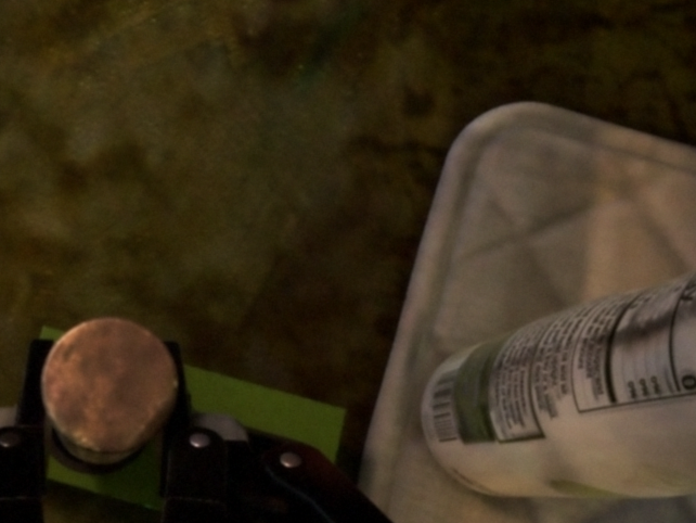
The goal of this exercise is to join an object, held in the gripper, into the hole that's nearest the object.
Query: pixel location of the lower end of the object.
[102, 415]
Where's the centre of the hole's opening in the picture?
[95, 414]
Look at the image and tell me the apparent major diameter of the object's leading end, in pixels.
97
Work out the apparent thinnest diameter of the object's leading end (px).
96
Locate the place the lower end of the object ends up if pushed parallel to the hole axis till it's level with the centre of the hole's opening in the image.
[102, 415]
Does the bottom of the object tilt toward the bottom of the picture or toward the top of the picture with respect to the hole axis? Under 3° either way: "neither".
neither
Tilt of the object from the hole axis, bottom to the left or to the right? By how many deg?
1° left
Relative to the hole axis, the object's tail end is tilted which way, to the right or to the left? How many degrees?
1° right
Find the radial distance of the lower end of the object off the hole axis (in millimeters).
2
